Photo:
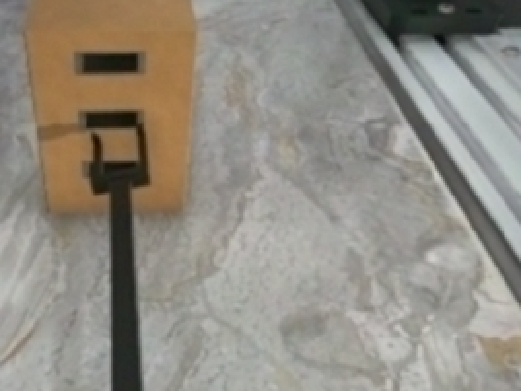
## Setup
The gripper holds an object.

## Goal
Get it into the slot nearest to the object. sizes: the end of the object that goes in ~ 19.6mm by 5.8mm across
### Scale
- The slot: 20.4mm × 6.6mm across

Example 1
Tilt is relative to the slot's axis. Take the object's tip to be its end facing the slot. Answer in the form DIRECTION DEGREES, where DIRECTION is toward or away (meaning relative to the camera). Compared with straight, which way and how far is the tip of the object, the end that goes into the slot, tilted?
away 1.7

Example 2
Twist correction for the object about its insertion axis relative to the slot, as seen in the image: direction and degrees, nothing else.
clockwise 11.5°

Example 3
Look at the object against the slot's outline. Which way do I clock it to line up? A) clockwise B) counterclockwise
A

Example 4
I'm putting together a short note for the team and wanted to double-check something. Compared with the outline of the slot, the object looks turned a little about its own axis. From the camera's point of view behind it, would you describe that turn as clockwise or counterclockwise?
Counterclockwise

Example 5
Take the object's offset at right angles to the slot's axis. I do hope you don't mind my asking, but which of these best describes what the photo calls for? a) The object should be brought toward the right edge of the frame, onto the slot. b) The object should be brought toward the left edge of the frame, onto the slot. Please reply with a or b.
b

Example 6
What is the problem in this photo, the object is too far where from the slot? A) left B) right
B
